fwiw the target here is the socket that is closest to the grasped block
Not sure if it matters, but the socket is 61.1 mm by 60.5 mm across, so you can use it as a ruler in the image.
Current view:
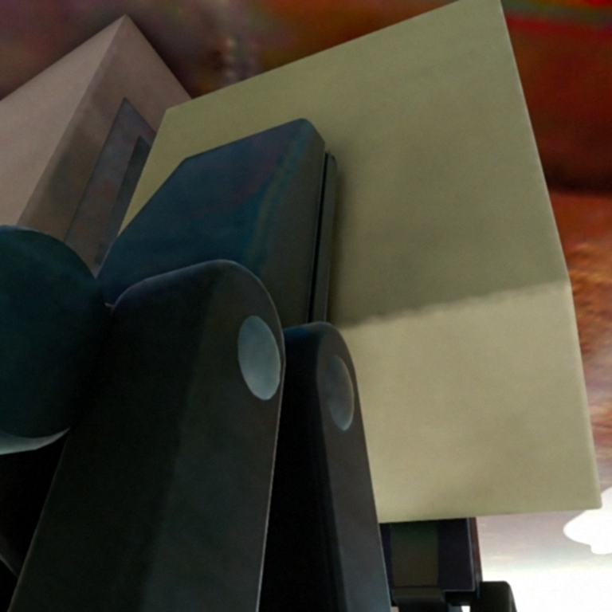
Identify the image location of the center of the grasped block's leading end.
(218, 324)
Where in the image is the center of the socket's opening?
(207, 311)
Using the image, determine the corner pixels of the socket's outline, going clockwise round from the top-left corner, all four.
(138, 133), (281, 297), (277, 494), (66, 338)
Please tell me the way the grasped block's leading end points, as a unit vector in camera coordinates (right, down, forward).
[-0.91, 0.19, 0.37]
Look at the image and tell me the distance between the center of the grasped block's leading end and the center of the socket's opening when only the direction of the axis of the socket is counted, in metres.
0.010 m
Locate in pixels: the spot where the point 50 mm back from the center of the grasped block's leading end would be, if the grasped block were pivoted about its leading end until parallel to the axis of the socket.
(468, 220)
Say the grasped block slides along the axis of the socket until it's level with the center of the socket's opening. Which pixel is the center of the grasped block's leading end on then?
(179, 341)
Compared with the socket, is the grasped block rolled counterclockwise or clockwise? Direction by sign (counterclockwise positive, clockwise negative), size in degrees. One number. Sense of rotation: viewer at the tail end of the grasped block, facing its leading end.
3
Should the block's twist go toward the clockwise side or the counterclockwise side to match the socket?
clockwise
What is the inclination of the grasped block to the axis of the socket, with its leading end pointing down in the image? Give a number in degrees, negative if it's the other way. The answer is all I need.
-10
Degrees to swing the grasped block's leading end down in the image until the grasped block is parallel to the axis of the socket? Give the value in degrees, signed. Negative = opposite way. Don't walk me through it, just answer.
10
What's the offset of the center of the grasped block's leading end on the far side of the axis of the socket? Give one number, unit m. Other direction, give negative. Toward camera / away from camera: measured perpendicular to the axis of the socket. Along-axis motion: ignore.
-0.015
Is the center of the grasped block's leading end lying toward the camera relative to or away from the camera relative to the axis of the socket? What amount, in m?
toward, 0.015 m
